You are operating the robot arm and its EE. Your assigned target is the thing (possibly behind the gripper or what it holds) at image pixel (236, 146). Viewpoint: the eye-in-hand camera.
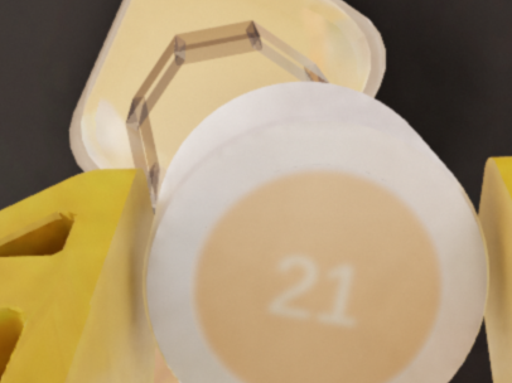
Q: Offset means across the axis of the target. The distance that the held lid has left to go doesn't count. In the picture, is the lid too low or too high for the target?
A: It's too low in the picture.
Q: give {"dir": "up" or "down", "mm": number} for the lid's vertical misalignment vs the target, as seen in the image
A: {"dir": "down", "mm": 5.9}
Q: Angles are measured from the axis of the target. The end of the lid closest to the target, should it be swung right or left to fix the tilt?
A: It should be swung left.
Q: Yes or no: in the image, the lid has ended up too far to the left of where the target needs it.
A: No
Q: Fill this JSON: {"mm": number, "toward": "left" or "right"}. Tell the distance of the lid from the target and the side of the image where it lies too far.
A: {"mm": 6.0, "toward": "right"}
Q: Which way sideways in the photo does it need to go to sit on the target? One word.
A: left
